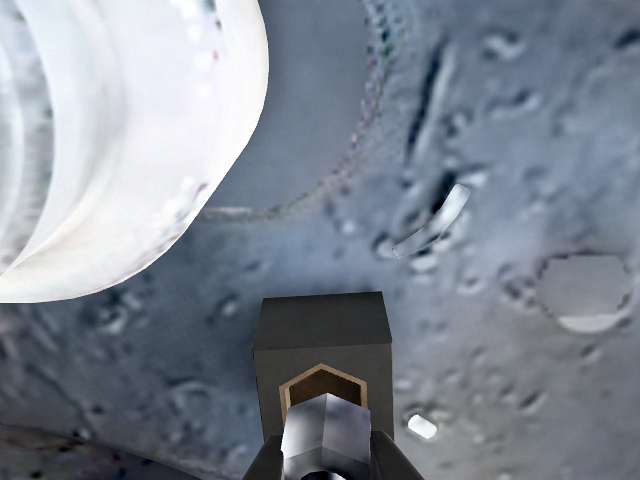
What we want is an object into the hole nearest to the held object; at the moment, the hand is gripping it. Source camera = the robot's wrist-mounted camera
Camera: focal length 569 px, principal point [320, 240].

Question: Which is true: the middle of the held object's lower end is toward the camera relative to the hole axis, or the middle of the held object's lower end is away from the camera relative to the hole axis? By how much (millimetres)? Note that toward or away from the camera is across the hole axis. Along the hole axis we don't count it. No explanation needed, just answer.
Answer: Toward, 7.9 mm
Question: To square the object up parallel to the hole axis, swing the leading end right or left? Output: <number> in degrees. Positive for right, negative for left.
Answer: -5
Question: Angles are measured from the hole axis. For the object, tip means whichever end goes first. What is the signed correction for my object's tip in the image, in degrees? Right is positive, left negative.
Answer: -5°
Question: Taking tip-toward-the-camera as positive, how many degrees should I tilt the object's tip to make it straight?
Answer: -13 degrees
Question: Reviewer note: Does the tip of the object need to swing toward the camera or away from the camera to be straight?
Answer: The tip needs to swing 13° away from the camera.
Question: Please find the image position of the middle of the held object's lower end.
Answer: [329, 424]
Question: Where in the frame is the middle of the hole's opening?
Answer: [324, 405]
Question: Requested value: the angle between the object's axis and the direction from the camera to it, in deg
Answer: 52 degrees
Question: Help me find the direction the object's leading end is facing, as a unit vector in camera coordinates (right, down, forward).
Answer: [0.09, -0.55, 0.83]
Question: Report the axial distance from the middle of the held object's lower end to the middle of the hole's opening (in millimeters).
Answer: 16.3 mm
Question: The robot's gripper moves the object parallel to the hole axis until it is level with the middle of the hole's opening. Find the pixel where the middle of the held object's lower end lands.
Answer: [329, 373]
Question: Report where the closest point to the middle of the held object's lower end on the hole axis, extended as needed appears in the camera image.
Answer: [324, 459]
